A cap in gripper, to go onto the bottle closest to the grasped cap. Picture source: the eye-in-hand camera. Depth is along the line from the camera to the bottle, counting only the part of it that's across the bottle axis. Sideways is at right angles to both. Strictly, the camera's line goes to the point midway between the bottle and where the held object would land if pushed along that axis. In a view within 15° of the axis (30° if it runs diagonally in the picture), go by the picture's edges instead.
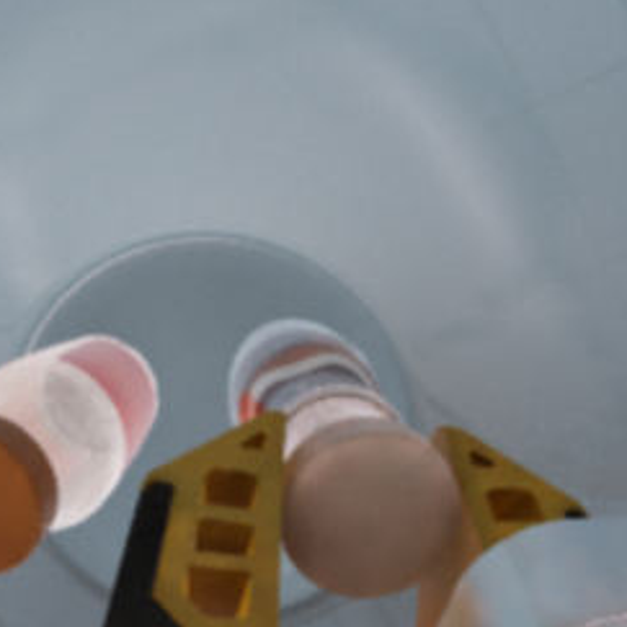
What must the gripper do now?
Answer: It's lined up and straight, so push it straight on.
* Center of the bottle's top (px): x=348, y=475
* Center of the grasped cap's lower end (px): x=362, y=498
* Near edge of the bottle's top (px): x=313, y=416
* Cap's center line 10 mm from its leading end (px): x=370, y=515
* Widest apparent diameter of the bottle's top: 143 px
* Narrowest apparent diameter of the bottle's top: 131 px
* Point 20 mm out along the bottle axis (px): x=364, y=502
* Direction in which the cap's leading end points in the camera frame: [-0.13, 0.09, 0.99]
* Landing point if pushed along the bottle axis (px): x=348, y=474
